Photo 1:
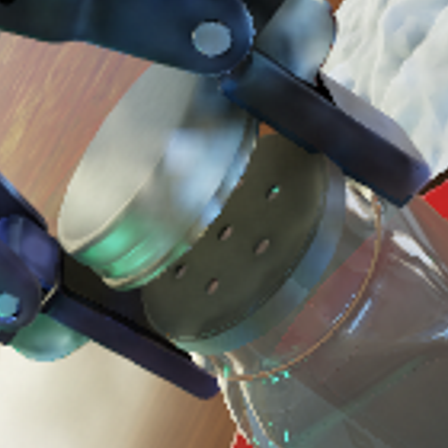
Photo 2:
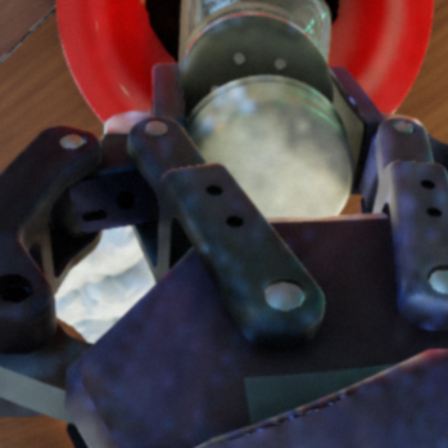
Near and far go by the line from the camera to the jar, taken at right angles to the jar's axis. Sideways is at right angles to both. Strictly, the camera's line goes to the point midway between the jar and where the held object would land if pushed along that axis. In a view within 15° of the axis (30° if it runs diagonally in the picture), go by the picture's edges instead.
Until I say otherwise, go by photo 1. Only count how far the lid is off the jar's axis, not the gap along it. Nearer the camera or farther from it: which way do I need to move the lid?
Nearer the camera.

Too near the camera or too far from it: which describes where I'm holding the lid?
Too far from it.

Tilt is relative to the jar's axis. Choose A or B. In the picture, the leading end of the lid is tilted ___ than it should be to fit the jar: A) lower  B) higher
B

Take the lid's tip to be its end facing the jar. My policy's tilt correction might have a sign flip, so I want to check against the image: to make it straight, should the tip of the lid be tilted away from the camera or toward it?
The tip should be tilted away from the camera.

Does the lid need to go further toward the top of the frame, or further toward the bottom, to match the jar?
Further toward the bottom
